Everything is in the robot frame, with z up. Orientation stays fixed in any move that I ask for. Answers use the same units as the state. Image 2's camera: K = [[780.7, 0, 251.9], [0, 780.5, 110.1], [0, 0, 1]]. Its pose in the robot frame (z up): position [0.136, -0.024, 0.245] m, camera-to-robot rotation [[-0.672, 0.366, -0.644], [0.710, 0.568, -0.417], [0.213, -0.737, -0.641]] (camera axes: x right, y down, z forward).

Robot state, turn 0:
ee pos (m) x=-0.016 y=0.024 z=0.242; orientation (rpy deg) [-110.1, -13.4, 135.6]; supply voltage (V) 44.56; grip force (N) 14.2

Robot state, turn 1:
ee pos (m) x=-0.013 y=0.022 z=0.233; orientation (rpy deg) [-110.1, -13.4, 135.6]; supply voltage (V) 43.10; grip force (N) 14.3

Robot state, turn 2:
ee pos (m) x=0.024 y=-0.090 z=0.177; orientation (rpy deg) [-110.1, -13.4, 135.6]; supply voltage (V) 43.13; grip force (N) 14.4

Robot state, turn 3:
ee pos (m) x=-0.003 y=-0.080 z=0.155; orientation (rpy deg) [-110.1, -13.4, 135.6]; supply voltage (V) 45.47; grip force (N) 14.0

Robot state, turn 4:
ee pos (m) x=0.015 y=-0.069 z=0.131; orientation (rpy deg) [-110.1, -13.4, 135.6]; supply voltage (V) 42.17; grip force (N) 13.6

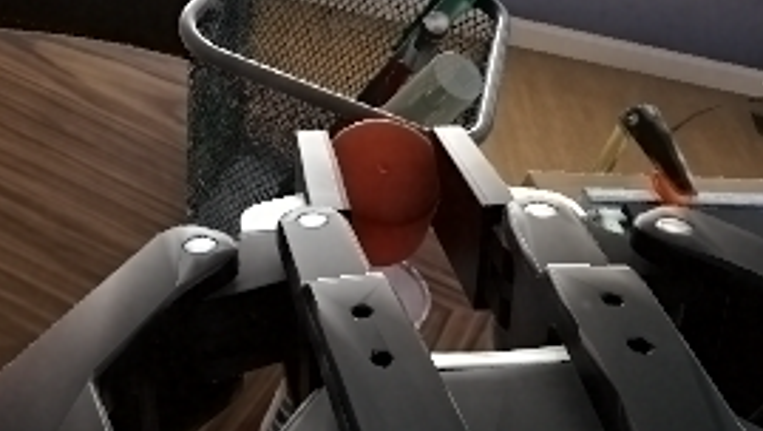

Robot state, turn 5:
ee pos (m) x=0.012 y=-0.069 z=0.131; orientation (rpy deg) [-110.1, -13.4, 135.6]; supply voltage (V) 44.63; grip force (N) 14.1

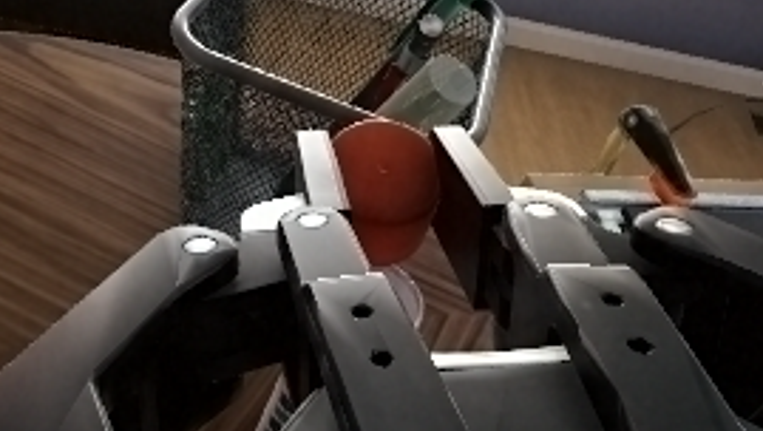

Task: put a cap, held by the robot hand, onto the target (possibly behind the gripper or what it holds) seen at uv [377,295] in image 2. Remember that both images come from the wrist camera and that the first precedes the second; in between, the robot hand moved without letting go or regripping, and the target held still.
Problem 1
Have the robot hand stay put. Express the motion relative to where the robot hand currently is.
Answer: x=0.000 y=0.000 z=0.000

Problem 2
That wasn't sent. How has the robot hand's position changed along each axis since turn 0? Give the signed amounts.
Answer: x=0.028 y=-0.093 z=-0.111

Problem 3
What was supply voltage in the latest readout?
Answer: 44.63 V

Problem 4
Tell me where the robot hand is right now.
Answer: x=0.012 y=-0.069 z=0.131

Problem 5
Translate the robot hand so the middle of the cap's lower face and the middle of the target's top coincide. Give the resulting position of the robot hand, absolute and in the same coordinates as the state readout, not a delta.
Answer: x=0.013 y=-0.059 z=0.112
